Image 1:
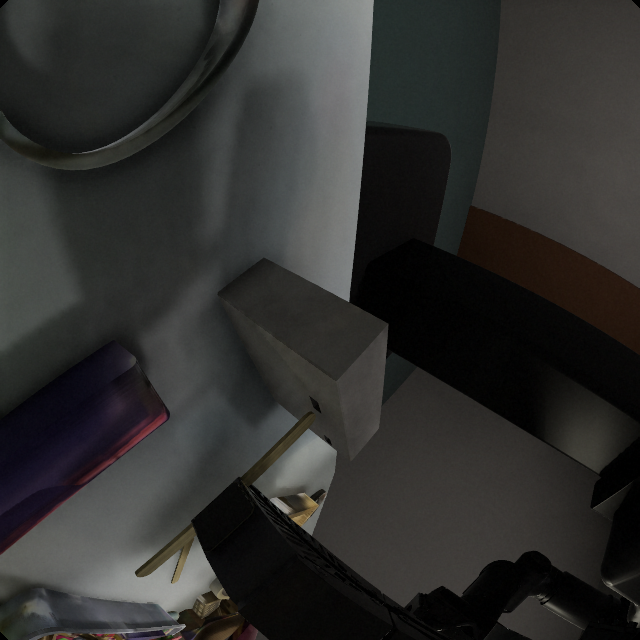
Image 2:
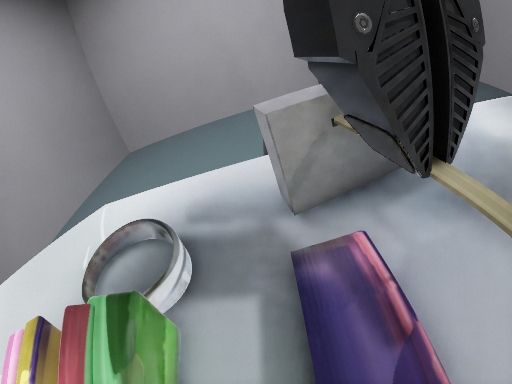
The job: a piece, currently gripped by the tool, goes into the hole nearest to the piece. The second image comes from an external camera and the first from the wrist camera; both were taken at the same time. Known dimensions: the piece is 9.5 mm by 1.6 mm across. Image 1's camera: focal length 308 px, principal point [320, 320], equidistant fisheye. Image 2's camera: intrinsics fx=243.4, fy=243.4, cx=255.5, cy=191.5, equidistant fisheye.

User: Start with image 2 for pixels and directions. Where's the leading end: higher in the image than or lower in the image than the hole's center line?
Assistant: Higher
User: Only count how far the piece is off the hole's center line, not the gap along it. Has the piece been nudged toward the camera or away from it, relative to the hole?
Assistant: Toward it
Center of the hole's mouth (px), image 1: [315, 405]
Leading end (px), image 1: [314, 413]
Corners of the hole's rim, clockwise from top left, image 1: [309, 395], [317, 402], [321, 414], [313, 407]
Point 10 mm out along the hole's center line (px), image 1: [300, 421]
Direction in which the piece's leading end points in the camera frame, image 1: [0.67, -0.62, 0.41]
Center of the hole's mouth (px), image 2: [341, 119]
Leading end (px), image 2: [338, 117]
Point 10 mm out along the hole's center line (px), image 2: [351, 124]
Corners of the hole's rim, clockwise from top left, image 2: [331, 118], [350, 112], [351, 120], [332, 127]
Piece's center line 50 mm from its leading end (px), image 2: [404, 149]
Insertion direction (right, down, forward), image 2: [-0.23, -0.48, 0.85]
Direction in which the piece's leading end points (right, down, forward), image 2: [-0.24, -0.48, 0.84]
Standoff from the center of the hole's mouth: 4 mm
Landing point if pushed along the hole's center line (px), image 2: [334, 115]
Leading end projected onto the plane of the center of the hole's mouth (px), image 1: [321, 406]
